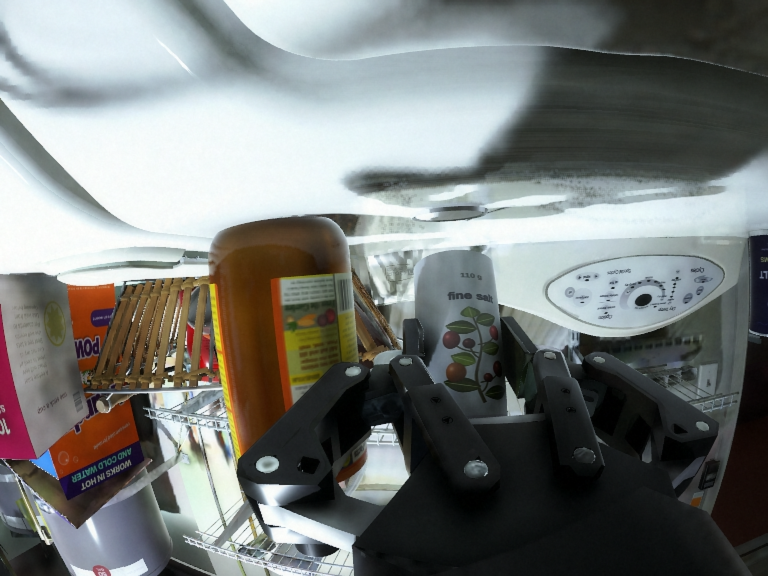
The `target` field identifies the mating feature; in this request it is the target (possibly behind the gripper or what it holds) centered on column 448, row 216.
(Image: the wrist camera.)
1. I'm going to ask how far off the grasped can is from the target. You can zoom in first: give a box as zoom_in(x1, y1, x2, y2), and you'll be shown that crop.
zoom_in(280, 130, 610, 460)
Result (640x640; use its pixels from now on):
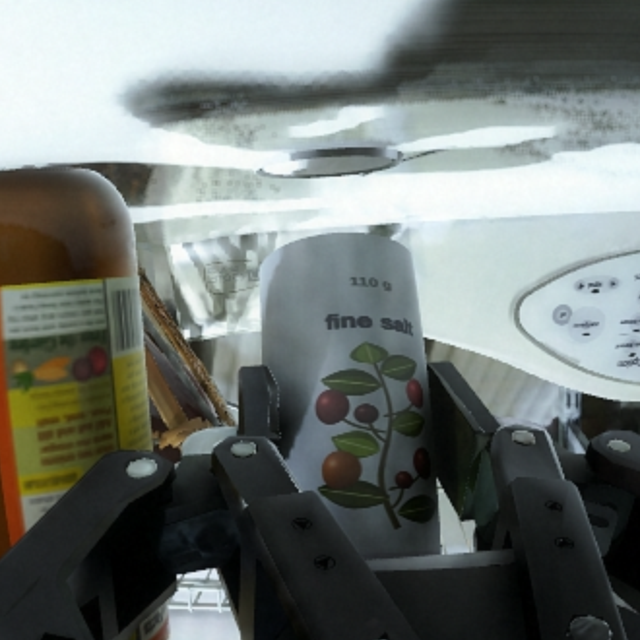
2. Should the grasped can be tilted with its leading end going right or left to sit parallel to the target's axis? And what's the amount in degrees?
1° right
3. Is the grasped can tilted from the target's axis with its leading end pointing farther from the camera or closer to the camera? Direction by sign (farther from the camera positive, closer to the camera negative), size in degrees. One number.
+26
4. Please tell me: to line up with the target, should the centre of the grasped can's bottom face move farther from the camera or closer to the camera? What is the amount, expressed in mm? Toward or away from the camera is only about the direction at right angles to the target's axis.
Can't tell exactly from this view: somewhere between 6.0 mm closer and 9.0 mm farther. I'd look again from closer, or from another side.
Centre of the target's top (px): x=327, y=167
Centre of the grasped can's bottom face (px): x=336, y=270
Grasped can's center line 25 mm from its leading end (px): x=343, y=361
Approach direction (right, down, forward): [-0.07, -1.00, -0.04]
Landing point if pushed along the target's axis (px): x=329, y=166
